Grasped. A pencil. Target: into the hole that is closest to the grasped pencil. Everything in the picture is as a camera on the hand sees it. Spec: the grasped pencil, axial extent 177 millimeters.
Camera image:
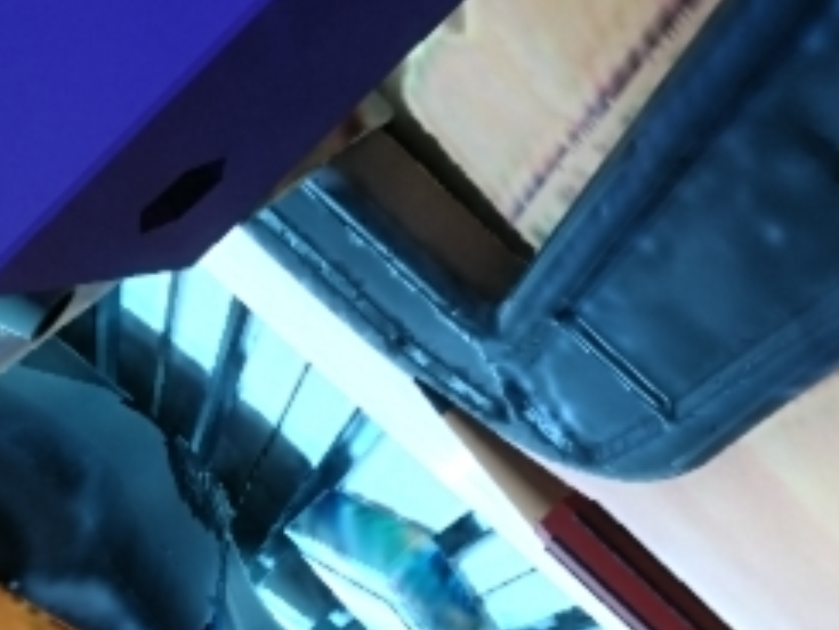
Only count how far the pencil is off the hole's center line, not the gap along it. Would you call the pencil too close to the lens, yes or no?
Yes
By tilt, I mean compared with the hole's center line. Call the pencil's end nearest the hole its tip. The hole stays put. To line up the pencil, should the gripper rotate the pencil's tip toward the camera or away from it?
Rotate the tip 12° toward the camera.
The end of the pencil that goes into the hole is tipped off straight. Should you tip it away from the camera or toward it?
toward
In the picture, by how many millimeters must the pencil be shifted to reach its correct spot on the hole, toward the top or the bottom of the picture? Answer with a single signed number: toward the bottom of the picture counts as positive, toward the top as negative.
+2 mm
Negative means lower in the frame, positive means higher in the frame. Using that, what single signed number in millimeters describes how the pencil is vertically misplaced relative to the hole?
+2 mm
